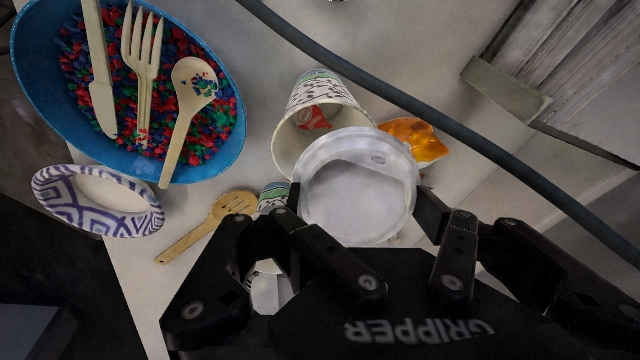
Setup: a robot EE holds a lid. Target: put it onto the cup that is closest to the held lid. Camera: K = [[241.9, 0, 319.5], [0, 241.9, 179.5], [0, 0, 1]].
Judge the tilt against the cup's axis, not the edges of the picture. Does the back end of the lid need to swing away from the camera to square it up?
Yes
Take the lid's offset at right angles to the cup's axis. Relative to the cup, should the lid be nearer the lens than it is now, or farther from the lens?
Nearer
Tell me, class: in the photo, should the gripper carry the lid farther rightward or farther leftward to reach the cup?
It should carry it farther leftward.
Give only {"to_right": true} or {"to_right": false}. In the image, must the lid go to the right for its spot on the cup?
{"to_right": false}
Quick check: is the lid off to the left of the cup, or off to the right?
It's off to the right.
